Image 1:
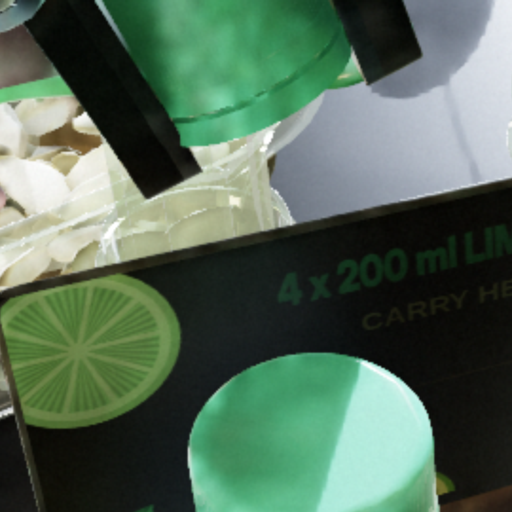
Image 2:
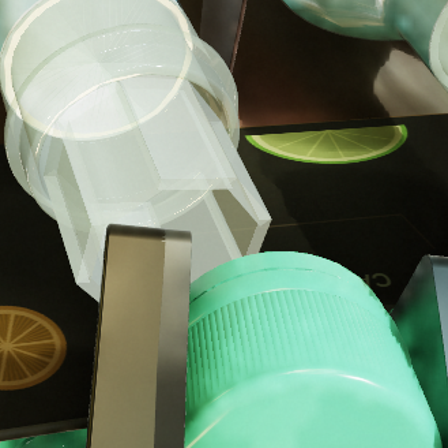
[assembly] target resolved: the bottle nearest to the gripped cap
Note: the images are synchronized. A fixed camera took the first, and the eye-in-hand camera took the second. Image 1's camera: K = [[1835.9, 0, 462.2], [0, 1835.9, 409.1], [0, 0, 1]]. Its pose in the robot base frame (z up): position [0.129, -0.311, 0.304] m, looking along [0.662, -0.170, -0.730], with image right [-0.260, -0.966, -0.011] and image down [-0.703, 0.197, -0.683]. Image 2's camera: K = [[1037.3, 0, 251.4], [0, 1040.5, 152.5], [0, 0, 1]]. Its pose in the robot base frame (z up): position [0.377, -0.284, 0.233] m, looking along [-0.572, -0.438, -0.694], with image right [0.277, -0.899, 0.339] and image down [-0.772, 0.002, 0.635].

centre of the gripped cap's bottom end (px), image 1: (255, 86)
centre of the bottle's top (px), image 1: (181, 135)
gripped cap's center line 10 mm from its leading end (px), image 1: (217, 11)
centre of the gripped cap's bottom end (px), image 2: (272, 358)
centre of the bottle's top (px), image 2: (175, 251)
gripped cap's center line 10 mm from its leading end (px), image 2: (286, 422)
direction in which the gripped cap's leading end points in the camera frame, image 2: [-0.11, -0.39, 0.91]
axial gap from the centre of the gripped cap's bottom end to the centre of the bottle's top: 0.0097 m
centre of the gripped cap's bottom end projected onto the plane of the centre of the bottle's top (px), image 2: (240, 287)
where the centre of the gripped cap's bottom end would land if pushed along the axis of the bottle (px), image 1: (263, 152)
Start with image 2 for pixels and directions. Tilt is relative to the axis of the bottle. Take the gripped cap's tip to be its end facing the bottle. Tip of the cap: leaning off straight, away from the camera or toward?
Away
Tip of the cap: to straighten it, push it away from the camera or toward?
Toward
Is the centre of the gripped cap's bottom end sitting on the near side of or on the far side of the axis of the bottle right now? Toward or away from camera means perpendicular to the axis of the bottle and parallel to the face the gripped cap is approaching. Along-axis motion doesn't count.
far side
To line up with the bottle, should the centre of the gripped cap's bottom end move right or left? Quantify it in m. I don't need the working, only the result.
left, 0.0045 m
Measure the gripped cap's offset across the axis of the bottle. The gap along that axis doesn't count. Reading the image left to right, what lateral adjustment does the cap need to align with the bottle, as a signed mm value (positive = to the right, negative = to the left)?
-4.5 mm
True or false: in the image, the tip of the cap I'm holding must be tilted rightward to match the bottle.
False
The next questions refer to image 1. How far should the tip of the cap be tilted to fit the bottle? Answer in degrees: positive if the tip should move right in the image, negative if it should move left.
-19°
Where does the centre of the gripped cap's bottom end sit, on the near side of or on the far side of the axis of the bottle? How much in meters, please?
near side, 0.0051 m
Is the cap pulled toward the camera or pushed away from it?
pulled
